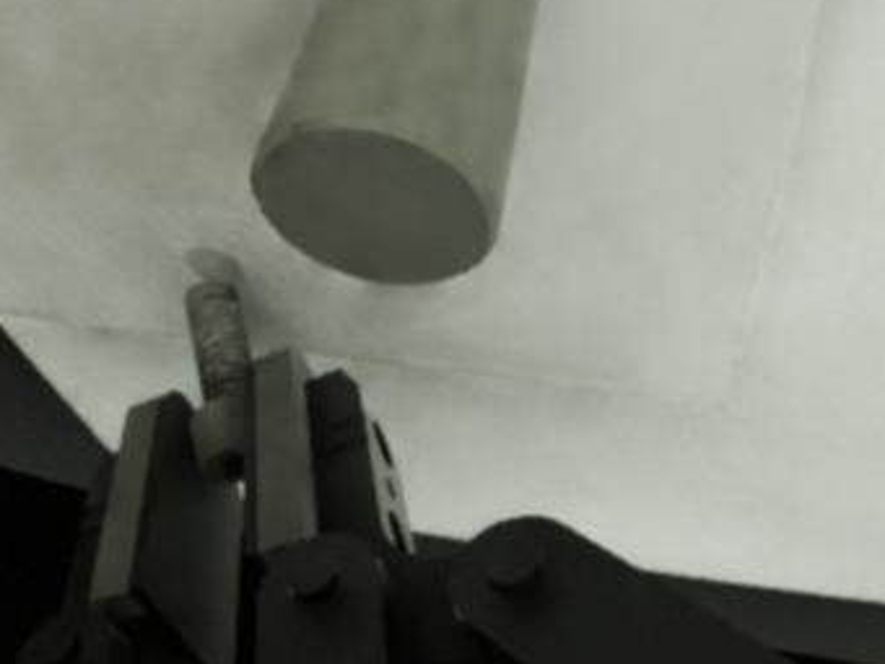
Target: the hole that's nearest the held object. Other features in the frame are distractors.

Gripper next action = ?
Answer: Swing the held object's rear end 27 degrees to the left and 10 degrees further from the camera, pivoting on its leading end. Move the held object 1 mm to the left and 3 mm nearer to the camera. Then push it straight in.
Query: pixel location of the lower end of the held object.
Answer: (210,294)
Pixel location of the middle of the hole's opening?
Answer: (214,267)
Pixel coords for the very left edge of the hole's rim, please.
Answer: (185,256)
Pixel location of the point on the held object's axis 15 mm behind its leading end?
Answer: (228,382)
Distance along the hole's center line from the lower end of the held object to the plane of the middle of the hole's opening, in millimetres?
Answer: 3 mm
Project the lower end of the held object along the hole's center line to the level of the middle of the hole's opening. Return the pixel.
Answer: (216,280)
